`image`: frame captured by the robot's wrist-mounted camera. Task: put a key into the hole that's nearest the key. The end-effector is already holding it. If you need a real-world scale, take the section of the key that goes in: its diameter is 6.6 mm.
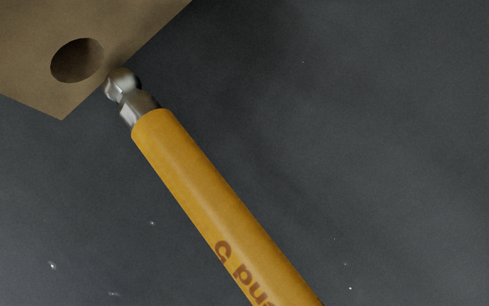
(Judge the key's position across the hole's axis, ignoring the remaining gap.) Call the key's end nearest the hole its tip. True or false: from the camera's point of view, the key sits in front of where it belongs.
False
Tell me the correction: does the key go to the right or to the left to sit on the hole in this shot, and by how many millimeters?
To the left, 3.2 millimeters
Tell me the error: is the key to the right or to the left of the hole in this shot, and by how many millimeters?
To the right, 3.2 millimeters
